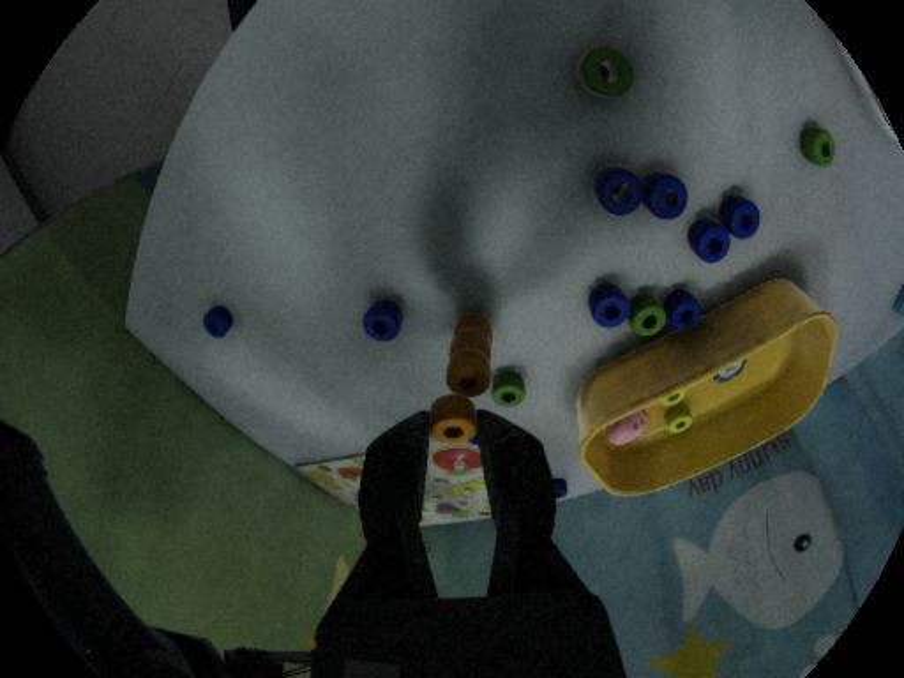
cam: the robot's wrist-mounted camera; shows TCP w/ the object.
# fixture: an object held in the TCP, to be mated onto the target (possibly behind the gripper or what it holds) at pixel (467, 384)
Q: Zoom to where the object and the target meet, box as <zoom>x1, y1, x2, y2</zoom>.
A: <zoom>370, 310, 550, 490</zoom>
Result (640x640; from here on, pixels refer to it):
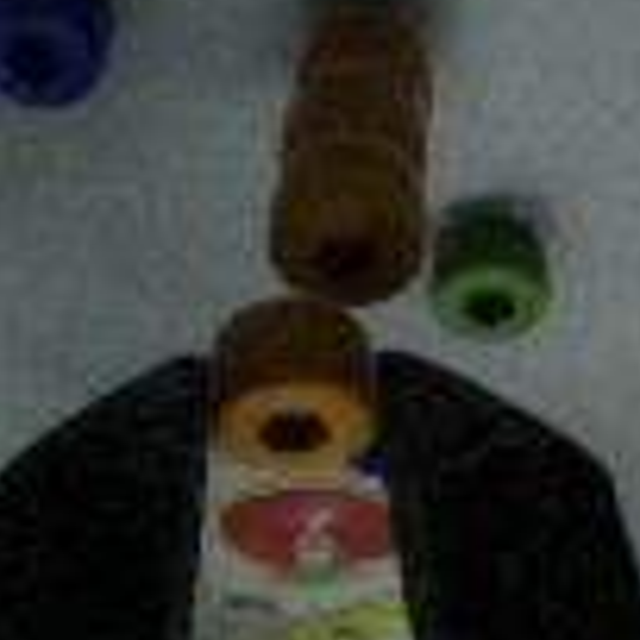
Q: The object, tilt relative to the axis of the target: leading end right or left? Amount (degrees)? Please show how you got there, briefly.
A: Leading end at (291, 342)
10 mm back along its center line: (292, 388)
If it were straight, that would be at (285, 388)
The difference has a component of 7.5 px right
At about 6.05 px/mm, that's 7.5 / 6.05 = 1.2 mm
Its back end leans asin(1.2 / 10) = 7° that way, so its leading end points left
Final answer: Left, 7 degrees
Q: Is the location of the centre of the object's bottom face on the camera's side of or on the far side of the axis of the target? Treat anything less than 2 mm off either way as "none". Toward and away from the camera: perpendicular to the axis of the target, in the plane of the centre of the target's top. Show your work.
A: Leading end at (291, 342), target at (344, 261)
Gap along the axis ≈ 11.4 mm
Pushed straight on, it lands at (297, 292)
Its miss has a component of 35.2 px away from the camera
Scale that way ≈ 3.8 px/mm
Offset = 35.2 / 3.8 = 9.3 mm
Final answer: Far side
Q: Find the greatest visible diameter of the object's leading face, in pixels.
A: 155 px
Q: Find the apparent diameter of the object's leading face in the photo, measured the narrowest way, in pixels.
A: 97 px
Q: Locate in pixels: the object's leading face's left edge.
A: (213, 340)
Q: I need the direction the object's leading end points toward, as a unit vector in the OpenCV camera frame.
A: [-0.03, -0.63, 0.77]
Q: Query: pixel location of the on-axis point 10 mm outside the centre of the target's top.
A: (340, 306)
